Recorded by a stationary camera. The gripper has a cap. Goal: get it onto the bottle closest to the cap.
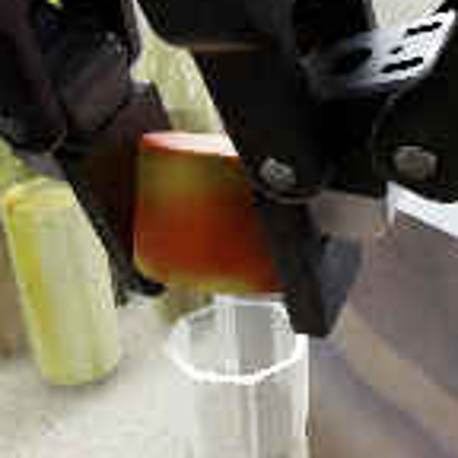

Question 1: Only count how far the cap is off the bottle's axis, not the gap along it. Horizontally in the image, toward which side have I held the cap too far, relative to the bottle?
The left.

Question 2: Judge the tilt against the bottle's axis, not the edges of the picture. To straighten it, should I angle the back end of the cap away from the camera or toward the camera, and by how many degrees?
Toward the camera, 14 degrees

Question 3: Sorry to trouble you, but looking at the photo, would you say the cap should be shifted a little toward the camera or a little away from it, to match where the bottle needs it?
toward

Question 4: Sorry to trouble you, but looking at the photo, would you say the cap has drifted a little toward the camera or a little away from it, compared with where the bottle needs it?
away

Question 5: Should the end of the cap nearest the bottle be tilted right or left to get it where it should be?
right

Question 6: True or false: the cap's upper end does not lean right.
false
